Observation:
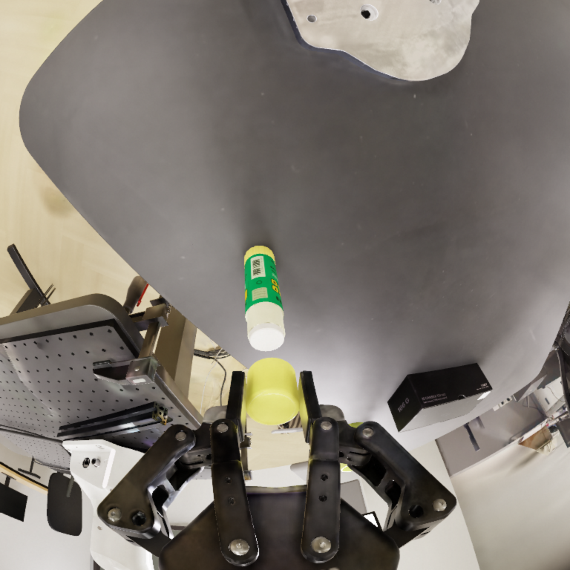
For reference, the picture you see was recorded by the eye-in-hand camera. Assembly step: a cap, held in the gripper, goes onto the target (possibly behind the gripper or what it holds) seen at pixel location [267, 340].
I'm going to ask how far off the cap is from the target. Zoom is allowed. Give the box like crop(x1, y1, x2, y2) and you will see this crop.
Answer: crop(170, 310, 330, 470)
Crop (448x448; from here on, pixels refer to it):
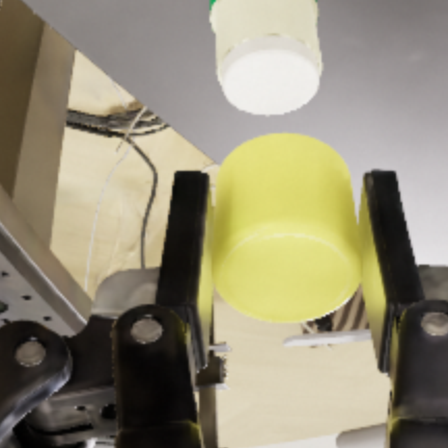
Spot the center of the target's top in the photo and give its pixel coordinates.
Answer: (271, 85)
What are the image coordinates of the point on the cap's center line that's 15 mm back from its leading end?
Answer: (285, 230)
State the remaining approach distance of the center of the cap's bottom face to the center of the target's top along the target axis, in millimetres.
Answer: 30 mm
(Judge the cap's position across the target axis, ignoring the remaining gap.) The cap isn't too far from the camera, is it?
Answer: Yes, it is.
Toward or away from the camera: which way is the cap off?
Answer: Away from the camera
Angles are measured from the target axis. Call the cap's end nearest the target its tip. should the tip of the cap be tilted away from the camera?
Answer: no
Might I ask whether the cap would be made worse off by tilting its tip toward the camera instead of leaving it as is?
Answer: No
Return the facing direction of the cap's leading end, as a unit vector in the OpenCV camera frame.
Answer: [-0.06, -0.36, 0.93]
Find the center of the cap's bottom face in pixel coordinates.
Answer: (283, 186)
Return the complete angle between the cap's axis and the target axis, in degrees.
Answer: 17
